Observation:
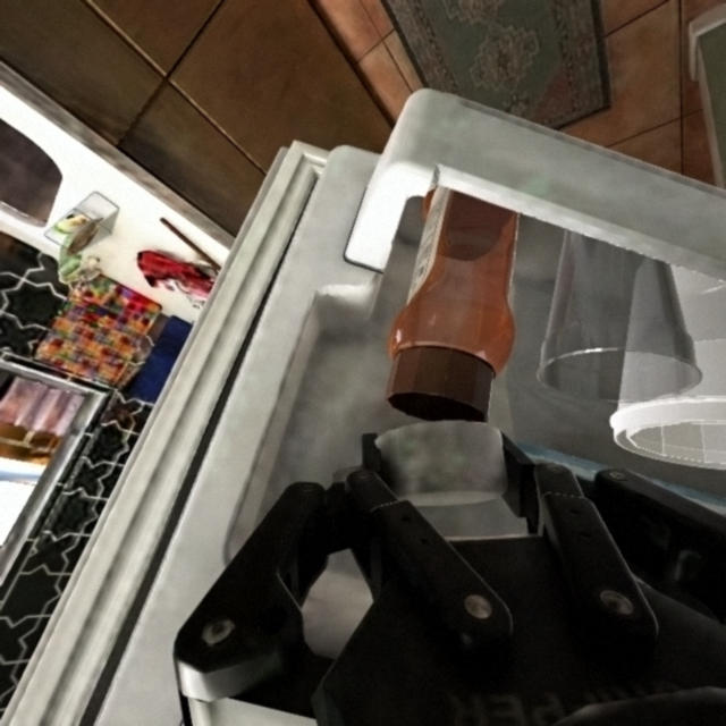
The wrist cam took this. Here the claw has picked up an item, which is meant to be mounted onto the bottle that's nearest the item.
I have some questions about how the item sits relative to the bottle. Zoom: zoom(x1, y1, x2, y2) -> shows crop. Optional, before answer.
zoom(330, 320, 560, 550)
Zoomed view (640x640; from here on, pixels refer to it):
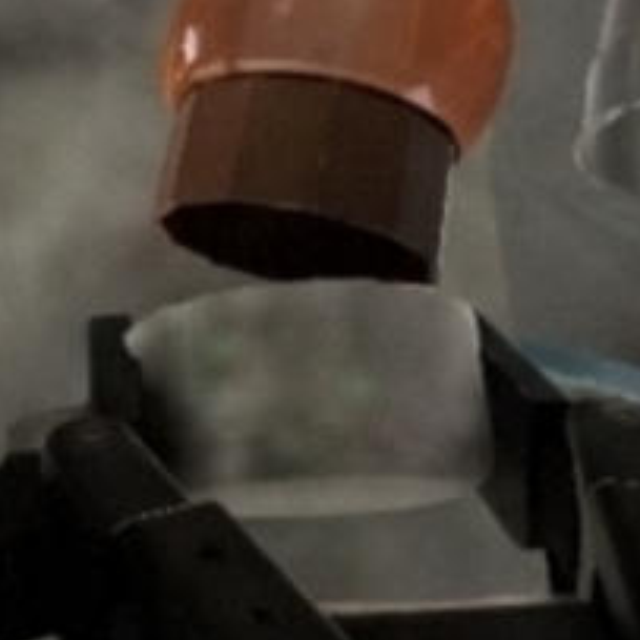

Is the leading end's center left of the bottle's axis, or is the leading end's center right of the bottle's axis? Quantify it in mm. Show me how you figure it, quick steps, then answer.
Leading end at (293, 336), bottle at (289, 251)
Gap along the axis ≈ 14.2 mm
Pushed straight on, it lands at (308, 250)
Its miss has a component of 18.3 px right
Scale that way ≈ 6.23 px/mm
Offset = 18.3 / 6.23 = 2.9 mm
Answer: 2.9 mm right

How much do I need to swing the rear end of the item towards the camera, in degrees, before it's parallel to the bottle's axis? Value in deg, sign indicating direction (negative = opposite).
-6

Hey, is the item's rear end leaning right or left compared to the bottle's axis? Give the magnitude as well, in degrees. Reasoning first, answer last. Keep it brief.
Leading end at (293, 336)
20 mm back along its center line: (310, 469)
If it were straight, that would be at (270, 466)
The difference has a component of 39.2 px right
At about 6.95 px/mm, that's 39.2 / 6.95 = 5.6 mm
Its rear end leans asin(5.6 / 20) = 16° that way, so its leading end points left
Answer: 16 degrees right

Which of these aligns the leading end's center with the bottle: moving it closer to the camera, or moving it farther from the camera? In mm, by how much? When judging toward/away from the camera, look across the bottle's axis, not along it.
2.7 mm farther
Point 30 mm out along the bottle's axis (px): (256, 435)
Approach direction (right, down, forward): [0.24, -0.90, 0.35]
